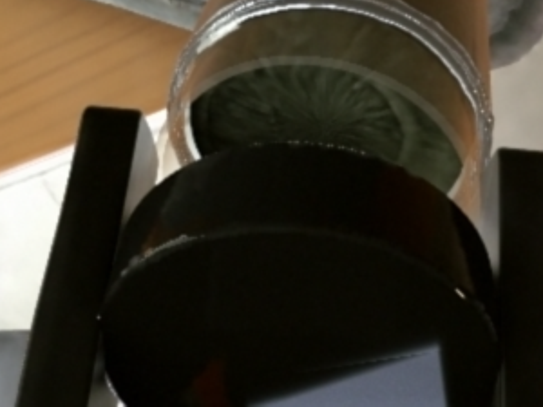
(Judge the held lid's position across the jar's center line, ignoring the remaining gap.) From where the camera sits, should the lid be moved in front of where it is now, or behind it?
in front

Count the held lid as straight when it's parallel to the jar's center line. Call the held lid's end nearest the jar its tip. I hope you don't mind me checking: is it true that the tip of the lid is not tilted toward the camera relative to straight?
No

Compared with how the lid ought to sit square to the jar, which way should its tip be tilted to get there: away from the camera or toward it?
Away from the camera

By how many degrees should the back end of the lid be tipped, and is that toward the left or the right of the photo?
5.2°, toward the left.

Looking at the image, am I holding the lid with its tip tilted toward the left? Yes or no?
Yes
